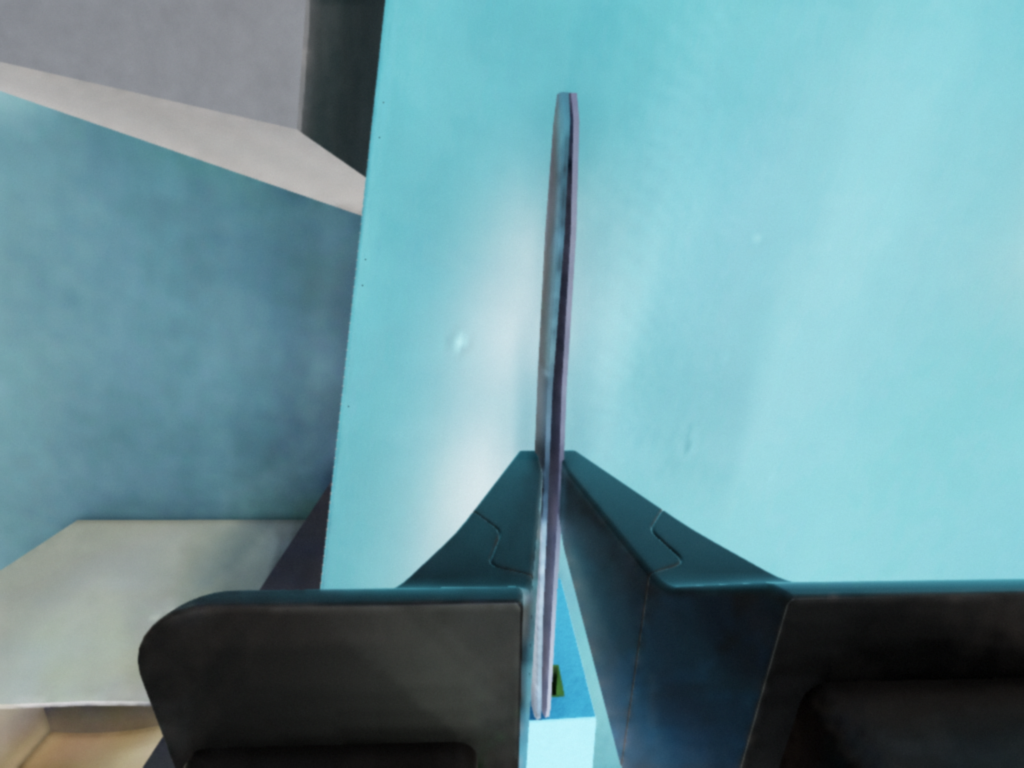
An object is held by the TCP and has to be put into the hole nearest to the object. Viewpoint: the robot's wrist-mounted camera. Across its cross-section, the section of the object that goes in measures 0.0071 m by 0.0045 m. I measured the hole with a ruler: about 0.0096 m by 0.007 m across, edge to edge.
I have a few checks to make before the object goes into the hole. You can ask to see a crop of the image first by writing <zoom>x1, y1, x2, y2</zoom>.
<zoom>440, 588, 620, 768</zoom>
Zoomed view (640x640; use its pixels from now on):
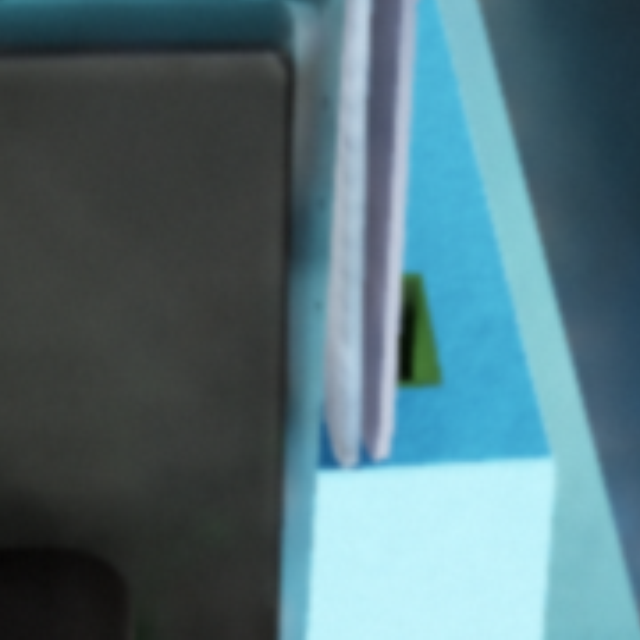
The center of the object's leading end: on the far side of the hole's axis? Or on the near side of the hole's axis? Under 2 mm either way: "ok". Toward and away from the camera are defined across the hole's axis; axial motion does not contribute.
Near side
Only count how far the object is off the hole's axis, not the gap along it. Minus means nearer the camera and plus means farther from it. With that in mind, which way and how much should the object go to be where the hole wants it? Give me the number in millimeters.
+9.9 mm
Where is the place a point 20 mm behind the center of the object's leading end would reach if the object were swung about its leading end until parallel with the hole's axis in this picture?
(361, 232)
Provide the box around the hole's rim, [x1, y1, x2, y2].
[339, 278, 436, 383]
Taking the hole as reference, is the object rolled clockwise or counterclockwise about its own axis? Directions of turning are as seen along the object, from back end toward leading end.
Counterclockwise
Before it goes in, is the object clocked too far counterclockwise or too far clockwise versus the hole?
counterclockwise
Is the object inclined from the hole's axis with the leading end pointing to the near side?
No
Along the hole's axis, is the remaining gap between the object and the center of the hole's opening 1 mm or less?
Yes
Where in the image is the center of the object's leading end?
(354, 432)
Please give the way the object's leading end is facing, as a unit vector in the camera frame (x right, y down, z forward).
[-0.01, 0.94, 0.33]
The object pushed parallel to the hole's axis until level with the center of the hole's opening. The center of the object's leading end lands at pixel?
(353, 436)
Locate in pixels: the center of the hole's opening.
(386, 329)
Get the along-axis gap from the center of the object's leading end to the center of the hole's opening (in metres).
0.0004
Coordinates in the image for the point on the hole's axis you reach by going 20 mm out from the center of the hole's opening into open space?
(394, 139)
